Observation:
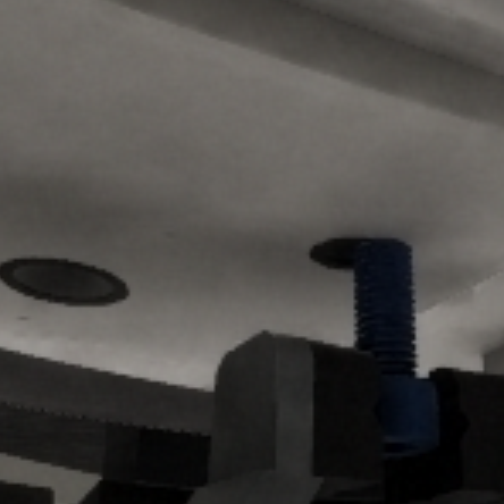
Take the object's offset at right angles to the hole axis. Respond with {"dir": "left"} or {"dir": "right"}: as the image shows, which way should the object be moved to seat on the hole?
{"dir": "left"}

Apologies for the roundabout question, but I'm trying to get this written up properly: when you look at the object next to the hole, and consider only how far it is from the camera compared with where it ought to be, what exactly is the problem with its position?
It's too close to the camera
